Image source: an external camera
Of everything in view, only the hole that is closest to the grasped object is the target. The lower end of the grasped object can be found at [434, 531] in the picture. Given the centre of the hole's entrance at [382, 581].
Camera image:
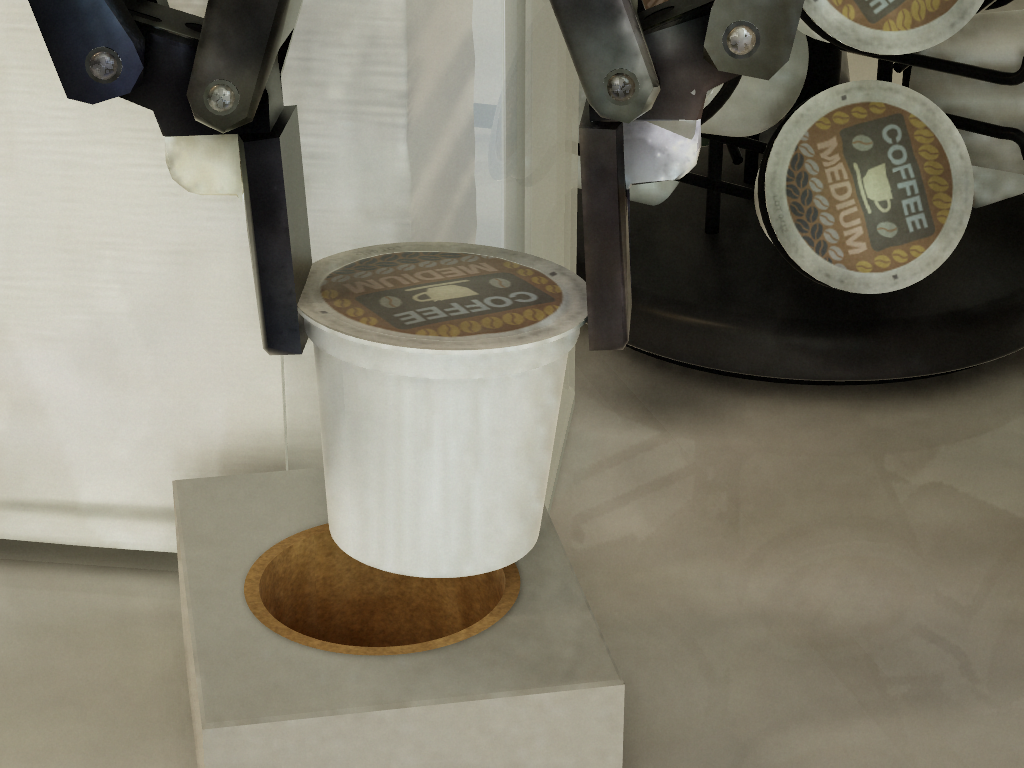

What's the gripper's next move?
Tilt the grasped object's back end 3° left and 2° closer to the camera, pivoting on its bottom. Shift the grasped object 9.2 mm left and 1.4 mm closer to the camera. Then push it straight in.
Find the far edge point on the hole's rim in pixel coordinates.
[382, 522]
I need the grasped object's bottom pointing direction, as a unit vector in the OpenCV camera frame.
[-0.05, 0.92, 0.39]
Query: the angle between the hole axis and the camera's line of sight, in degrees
60°
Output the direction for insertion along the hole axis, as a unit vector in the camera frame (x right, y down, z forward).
[0.00, 0.91, 0.42]
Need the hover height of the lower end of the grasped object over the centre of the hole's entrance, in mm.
9.1 mm
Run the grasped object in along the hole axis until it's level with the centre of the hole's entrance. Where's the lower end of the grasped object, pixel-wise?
[434, 576]
